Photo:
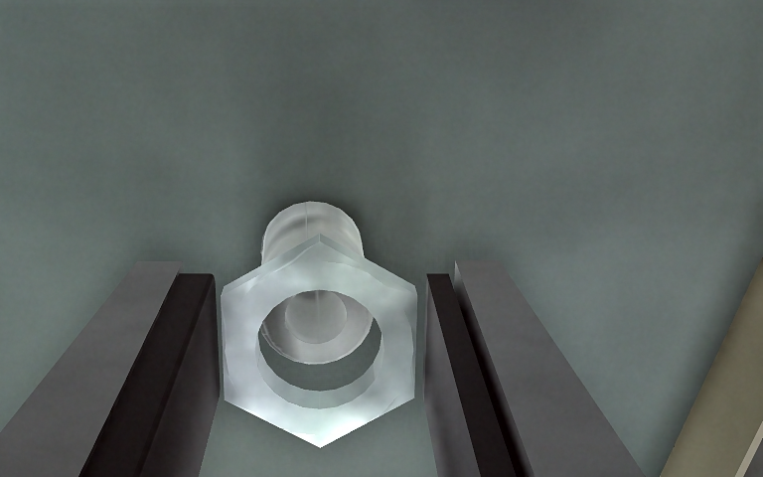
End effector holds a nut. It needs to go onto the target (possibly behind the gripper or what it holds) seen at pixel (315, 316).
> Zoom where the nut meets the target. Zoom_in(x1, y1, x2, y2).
zoom_in(130, 140, 460, 470)
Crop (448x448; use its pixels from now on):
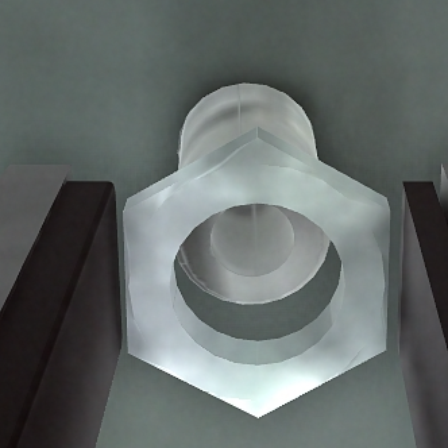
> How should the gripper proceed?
Tilt the nut's tail end 5 degrees further from the camera, pivoting on its leading end. Move the nut 1.0 mm nearer to the camera. Then push it straight on.
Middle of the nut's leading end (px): x=258, y=264
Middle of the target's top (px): x=251, y=239
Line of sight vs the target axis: 26 degrees
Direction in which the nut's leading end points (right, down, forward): [-0.06, -0.28, 0.96]
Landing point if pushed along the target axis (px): x=257, y=251
